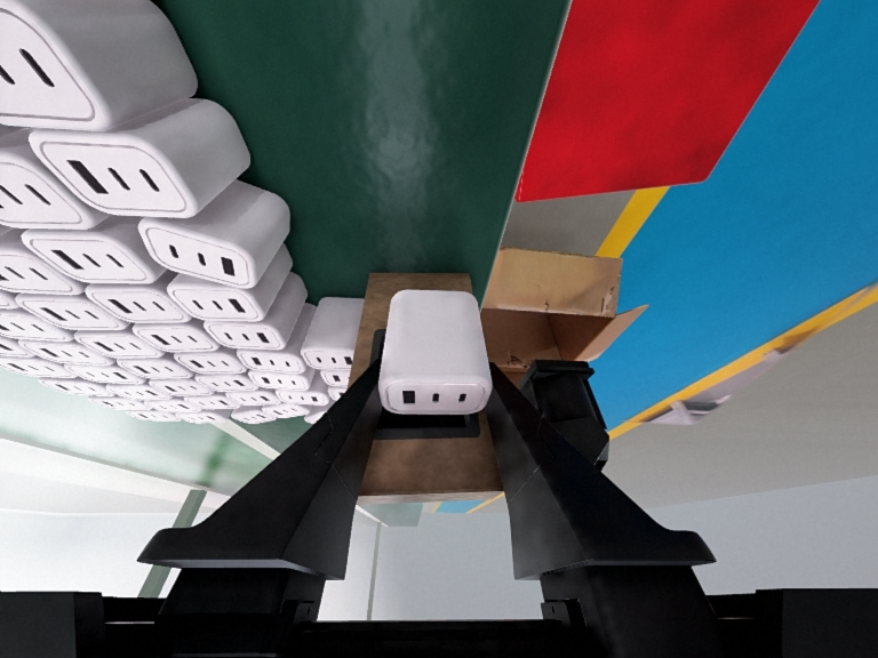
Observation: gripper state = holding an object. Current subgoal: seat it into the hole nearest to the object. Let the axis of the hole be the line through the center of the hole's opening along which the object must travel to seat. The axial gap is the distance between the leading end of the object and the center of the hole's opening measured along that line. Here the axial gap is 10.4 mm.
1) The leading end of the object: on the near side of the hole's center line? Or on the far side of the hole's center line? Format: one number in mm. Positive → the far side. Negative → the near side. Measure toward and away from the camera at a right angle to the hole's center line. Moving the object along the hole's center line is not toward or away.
-0.6
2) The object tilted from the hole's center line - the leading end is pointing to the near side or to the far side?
near side
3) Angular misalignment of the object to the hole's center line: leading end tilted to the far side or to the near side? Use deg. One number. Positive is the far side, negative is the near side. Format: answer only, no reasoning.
-4
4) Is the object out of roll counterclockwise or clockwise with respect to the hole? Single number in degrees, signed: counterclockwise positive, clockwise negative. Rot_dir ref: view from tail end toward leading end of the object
-1
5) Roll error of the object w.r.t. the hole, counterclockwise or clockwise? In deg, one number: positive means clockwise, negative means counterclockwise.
1
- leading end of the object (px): (433, 366)
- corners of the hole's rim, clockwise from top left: (381, 335), (460, 335), (470, 426), (369, 429)
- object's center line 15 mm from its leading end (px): (434, 348)
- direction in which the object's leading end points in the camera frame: [-0.06, 0.68, 0.73]
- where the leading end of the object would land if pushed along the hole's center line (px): (432, 376)
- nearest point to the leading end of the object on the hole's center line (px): (420, 366)
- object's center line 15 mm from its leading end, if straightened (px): (433, 350)
